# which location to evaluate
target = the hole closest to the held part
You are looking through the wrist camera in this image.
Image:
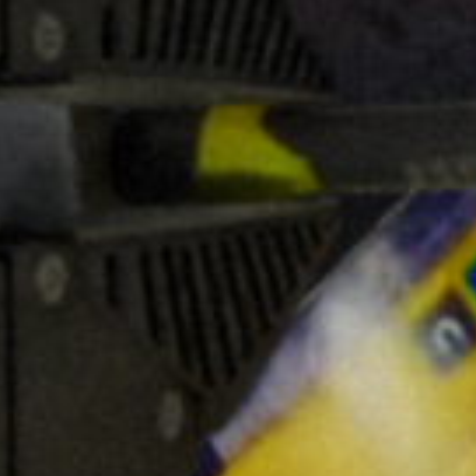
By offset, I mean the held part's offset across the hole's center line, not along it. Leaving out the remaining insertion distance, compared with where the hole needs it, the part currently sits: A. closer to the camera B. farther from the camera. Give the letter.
A
